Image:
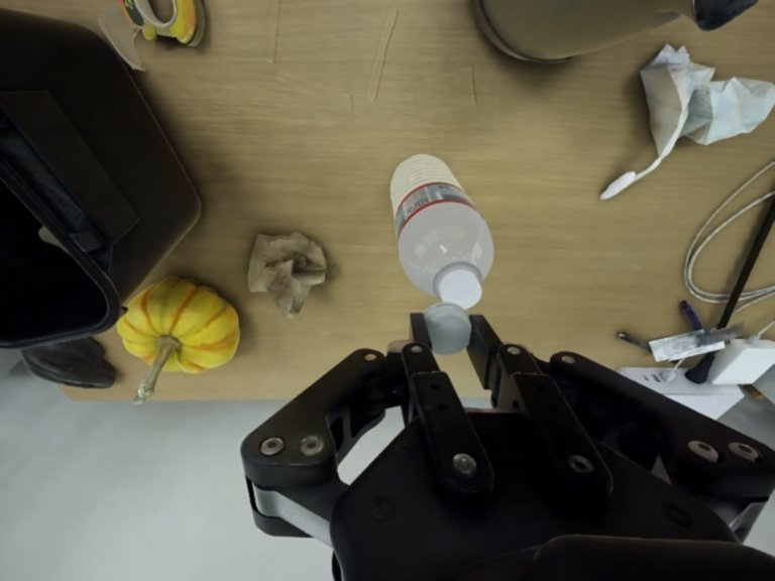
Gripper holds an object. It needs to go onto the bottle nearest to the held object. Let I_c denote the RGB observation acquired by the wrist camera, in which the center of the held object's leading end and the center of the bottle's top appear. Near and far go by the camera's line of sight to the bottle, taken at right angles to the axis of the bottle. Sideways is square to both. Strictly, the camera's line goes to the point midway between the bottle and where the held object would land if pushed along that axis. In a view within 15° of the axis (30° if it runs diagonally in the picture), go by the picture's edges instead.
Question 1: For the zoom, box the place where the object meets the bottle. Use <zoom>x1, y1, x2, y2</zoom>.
<zoom>330, 240, 480, 390</zoom>
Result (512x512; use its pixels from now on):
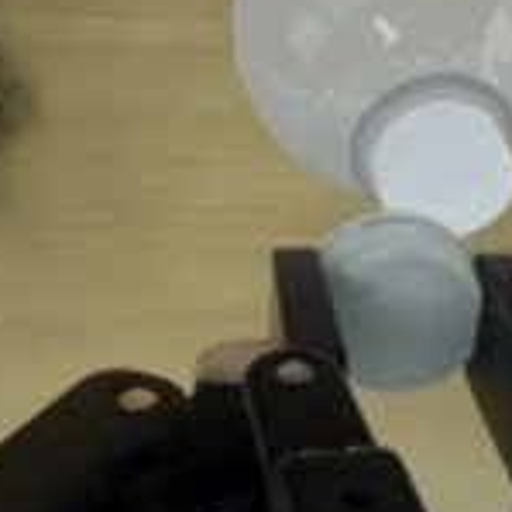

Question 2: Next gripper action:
Swing the object's back end 11° to the far side, pivoting on its leading end. Move the object 14 mm right and 9 mm to the near side. Then guide it straight on.
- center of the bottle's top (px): (449, 188)
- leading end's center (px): (388, 286)
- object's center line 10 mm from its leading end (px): (397, 320)
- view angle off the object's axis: 33°
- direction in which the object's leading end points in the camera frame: [0.02, -0.43, 0.90]
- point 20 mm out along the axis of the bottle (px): (479, 270)
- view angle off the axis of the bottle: 40°
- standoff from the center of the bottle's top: 9 mm
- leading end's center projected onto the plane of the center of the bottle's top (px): (378, 250)
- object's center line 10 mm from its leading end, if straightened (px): (399, 329)
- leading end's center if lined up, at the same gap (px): (461, 222)
